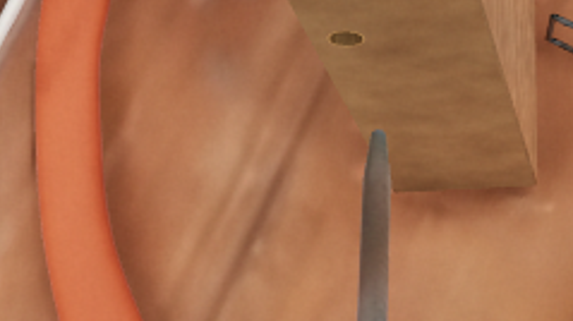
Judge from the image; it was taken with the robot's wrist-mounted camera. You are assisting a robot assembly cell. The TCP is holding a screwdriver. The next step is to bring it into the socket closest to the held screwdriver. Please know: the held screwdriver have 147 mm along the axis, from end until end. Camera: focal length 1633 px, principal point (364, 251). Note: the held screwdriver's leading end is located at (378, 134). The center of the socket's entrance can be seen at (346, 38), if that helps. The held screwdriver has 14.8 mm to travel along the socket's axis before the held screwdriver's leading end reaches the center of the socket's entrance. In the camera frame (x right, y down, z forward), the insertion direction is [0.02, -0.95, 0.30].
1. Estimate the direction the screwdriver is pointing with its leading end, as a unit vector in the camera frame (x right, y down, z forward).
[0.02, -0.75, 0.66]

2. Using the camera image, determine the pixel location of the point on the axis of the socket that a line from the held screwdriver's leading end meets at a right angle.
(343, 126)

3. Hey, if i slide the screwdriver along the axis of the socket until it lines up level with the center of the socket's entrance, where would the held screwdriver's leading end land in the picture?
(379, 47)

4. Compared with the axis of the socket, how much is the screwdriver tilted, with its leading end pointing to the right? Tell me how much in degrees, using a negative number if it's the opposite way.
1

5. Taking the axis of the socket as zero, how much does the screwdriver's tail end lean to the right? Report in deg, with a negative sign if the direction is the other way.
-1

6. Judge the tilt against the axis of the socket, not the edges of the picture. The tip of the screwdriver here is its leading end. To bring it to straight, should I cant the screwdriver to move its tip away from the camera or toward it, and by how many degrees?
Tip toward the camera, 24°

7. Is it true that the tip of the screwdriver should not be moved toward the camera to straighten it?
No

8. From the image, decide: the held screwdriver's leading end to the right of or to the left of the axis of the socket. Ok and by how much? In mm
Right, 5 mm

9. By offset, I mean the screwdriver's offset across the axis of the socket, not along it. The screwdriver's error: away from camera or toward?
Away from the camera.

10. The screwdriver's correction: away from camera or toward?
Toward the camera.
